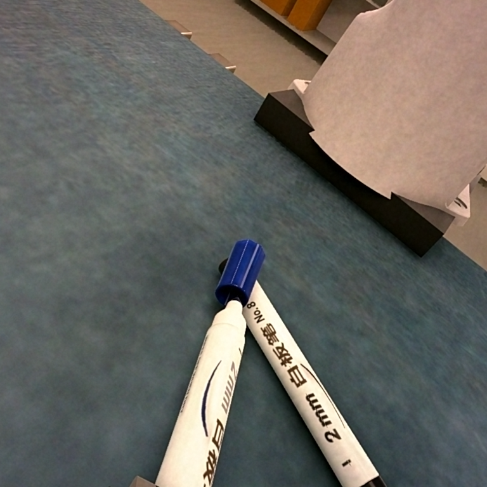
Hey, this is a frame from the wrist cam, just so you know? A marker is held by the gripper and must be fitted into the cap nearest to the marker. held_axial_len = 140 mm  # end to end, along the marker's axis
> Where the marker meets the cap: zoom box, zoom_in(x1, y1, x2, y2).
zoom_in(190, 250, 290, 350)
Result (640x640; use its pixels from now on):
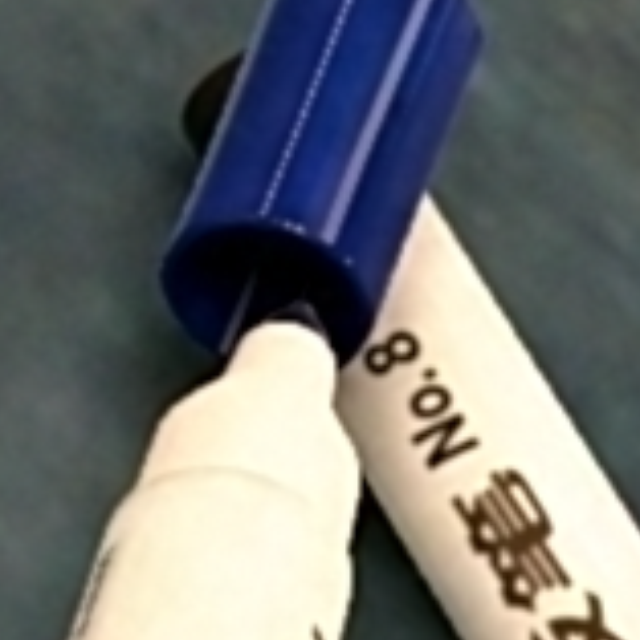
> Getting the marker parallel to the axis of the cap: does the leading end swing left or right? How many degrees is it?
3° right
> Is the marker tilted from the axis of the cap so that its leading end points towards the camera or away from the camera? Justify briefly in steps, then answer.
If it were straight, the marker would be seen about 47° from end-on
It's seen about 36° from end-on
Its rear end leans 47 - 36 = 11° towards the camera, so its leading end points away from the camera
So: Away
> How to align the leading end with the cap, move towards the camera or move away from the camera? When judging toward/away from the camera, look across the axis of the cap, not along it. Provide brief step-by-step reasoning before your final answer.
Leading end at (300, 311), cap at (265, 301)
Gap along the axis ≈ 2.5 mm
Pushed straight in, it lands at (310, 285)
Its miss has a component of 30.2 px towards the camera
Scale that way ≈ 10.34 px/mm
Offset = 30.2 / 10.34 = 2.9 mm
So: Away
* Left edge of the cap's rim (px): (173, 265)
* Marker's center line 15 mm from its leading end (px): (260, 449)
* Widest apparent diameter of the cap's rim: 196 px
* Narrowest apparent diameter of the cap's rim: 133 px
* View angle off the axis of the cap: 47°
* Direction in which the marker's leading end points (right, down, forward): [0.15, -0.47, 0.87]
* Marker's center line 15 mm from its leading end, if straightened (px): (236, 478)
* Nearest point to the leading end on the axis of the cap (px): (255, 327)
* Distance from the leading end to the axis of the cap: 3.8 mm
